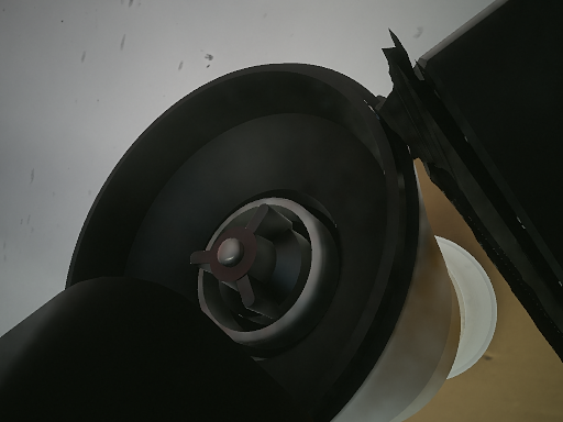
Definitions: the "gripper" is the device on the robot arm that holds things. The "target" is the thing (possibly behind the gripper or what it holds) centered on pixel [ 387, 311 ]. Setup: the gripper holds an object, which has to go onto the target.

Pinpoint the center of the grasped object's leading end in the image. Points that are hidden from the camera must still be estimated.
[356, 320]
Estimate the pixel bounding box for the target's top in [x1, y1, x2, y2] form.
[317, 238, 465, 387]
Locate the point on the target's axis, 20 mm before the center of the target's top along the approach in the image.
[372, 313]
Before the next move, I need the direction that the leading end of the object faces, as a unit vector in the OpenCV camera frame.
[0.53, 0.39, 0.75]
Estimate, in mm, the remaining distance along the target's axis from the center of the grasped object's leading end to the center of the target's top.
Hard to tell when looking along the axis: about 10 to 25 mm. A side view would help.
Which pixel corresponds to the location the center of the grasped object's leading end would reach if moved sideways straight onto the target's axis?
[371, 313]
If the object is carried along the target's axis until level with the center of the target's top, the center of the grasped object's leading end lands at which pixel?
[374, 316]
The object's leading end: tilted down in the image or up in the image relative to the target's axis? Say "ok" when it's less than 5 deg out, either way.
Down
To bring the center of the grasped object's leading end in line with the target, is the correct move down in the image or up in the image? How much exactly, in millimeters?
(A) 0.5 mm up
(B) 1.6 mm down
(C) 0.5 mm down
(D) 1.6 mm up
D
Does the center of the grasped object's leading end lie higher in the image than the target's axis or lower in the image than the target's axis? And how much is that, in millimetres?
1.6 mm lower
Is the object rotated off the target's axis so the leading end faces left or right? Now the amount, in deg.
11 deg right
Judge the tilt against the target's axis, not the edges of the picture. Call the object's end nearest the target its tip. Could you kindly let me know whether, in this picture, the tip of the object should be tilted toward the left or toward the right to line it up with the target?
The tip should be tilted toward the left.
